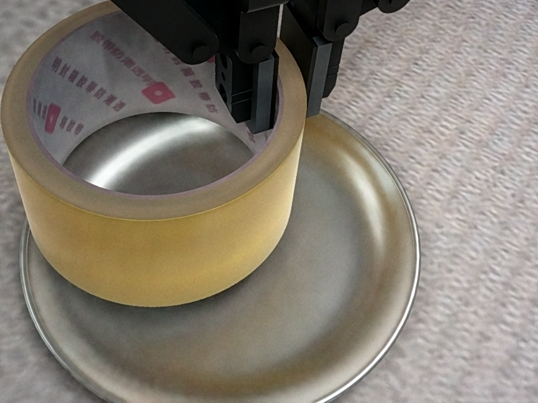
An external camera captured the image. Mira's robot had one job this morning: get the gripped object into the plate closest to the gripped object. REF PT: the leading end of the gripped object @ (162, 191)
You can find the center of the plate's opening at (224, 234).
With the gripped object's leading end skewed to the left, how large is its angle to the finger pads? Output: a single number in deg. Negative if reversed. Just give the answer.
0.3

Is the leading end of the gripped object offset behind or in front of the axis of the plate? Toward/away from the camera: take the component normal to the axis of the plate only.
behind

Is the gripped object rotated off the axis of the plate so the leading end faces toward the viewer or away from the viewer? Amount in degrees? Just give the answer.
toward, 0.5 degrees
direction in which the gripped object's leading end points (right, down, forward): [-0.10, 0.59, 0.80]
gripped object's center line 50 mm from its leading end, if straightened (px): (154, 100)
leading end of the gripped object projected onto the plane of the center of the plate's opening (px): (163, 196)
